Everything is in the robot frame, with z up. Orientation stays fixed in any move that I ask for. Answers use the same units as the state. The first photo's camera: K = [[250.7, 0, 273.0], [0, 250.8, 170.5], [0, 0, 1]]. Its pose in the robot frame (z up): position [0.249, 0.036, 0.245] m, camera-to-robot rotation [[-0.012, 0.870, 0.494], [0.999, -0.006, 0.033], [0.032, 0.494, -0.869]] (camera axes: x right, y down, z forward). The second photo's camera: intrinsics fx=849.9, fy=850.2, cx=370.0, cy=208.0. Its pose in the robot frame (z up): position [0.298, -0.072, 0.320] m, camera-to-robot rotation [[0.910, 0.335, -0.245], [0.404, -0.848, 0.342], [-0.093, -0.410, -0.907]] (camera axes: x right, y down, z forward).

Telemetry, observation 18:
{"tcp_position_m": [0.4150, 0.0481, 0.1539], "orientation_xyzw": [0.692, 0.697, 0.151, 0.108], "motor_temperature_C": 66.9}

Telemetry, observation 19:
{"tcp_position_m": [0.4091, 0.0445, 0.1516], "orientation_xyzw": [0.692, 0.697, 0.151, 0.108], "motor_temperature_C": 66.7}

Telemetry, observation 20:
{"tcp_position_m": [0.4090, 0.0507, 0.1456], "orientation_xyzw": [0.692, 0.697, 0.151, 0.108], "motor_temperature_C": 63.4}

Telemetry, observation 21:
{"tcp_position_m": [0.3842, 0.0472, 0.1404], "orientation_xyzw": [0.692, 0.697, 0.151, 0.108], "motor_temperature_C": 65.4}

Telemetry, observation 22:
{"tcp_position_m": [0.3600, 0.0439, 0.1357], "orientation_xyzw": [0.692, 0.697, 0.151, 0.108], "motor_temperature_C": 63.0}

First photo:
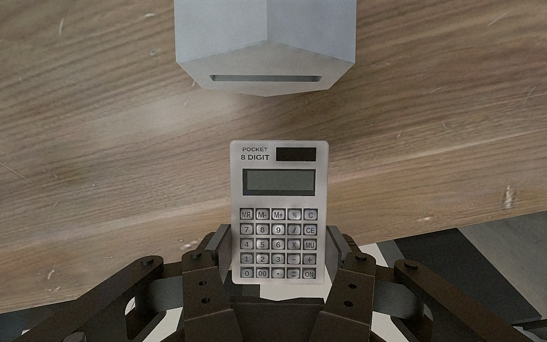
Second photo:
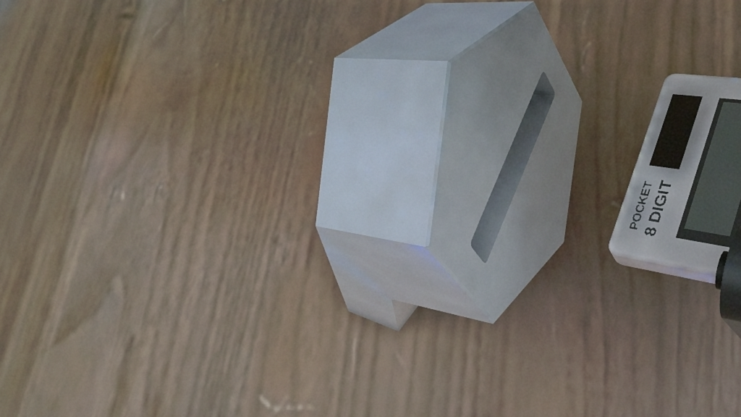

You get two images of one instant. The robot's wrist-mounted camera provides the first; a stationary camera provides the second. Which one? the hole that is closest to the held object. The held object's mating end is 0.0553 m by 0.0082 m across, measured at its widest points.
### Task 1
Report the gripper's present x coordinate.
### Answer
0.3600 m

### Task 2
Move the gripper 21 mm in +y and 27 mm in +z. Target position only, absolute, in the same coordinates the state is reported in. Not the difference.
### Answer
[0.3600, 0.0649, 0.1627]

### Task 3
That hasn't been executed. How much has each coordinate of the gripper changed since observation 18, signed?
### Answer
[-0.0550, -0.0042, -0.0182]
